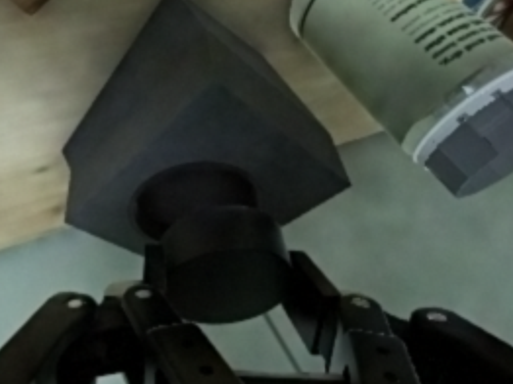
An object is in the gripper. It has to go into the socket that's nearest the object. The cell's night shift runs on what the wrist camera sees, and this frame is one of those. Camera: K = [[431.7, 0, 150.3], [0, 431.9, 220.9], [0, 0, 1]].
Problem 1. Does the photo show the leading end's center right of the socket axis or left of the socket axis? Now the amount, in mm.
right, 8 mm
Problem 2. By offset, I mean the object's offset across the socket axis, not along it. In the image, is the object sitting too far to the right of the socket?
Yes
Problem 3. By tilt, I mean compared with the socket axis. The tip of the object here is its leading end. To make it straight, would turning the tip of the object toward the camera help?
Yes
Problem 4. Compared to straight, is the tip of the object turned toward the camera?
No
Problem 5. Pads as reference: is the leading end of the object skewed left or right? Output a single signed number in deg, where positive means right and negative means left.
-2
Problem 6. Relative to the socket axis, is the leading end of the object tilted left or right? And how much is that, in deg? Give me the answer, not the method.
left, 1°
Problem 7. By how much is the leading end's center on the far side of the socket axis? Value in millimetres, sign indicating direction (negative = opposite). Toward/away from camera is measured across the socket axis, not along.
3
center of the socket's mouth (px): (195,210)
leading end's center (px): (219,249)
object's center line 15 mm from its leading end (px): (224,280)
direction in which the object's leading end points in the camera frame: [-0.03, -0.73, 0.68]
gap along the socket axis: 18 mm
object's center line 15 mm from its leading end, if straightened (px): (224,282)
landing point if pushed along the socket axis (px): (214,213)
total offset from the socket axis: 8 mm
